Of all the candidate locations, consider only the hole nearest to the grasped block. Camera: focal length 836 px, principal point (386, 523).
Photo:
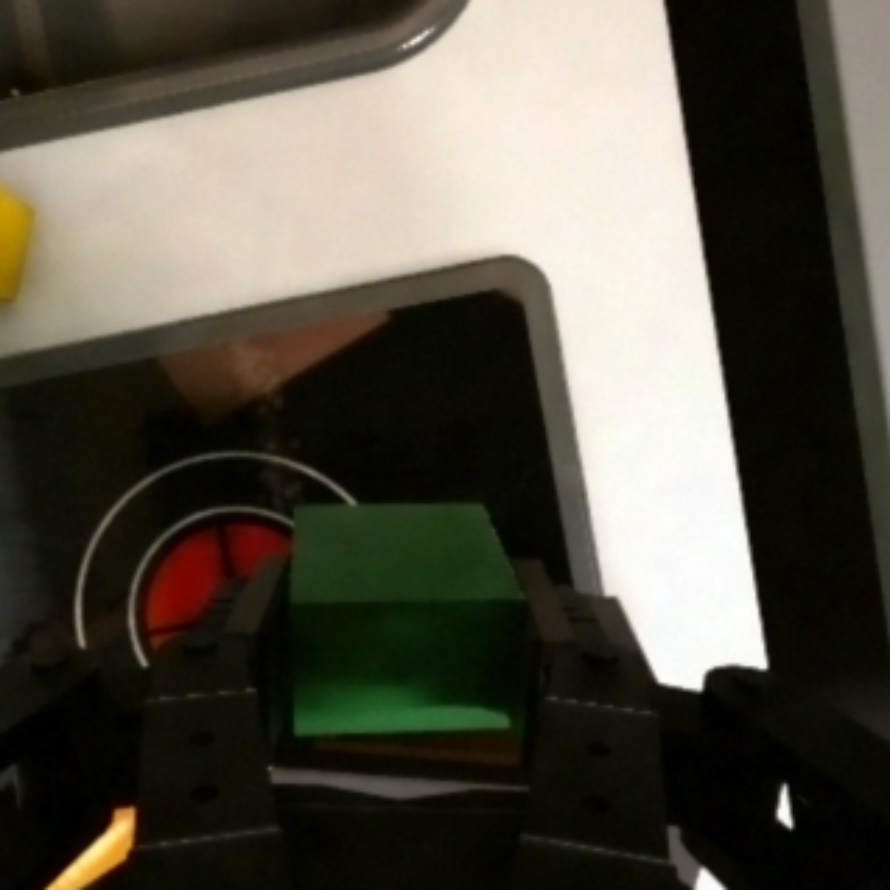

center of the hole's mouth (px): (440, 682)
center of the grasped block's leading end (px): (394, 667)
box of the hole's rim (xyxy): [329, 622, 558, 758]
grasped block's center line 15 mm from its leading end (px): (396, 599)
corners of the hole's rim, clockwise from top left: (346, 622), (528, 637), (558, 758), (329, 740)
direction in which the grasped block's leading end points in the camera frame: [-0.02, 0.91, 0.42]
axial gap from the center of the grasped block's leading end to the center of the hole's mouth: 4.9 mm
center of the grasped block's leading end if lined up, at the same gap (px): (442, 661)
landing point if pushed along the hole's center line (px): (392, 689)
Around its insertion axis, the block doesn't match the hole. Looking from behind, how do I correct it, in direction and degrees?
Clockwise by 6.1°
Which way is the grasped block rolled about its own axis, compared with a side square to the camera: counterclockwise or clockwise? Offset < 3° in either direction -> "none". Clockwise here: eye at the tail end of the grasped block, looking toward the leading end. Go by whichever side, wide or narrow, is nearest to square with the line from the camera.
counterclockwise
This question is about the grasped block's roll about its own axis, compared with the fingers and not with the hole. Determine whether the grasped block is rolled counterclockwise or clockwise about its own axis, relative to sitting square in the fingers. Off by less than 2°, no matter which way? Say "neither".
counterclockwise
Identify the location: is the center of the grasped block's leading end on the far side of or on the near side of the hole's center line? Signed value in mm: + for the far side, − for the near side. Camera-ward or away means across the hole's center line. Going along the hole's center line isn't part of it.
-4.1
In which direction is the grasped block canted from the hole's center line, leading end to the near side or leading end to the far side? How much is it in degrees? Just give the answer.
2.0° to the far side
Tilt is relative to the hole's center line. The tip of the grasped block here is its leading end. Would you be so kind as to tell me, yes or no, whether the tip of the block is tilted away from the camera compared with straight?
Yes
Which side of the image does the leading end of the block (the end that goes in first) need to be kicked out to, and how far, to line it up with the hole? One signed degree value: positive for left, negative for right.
3.0°
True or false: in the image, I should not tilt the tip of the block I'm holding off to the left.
False
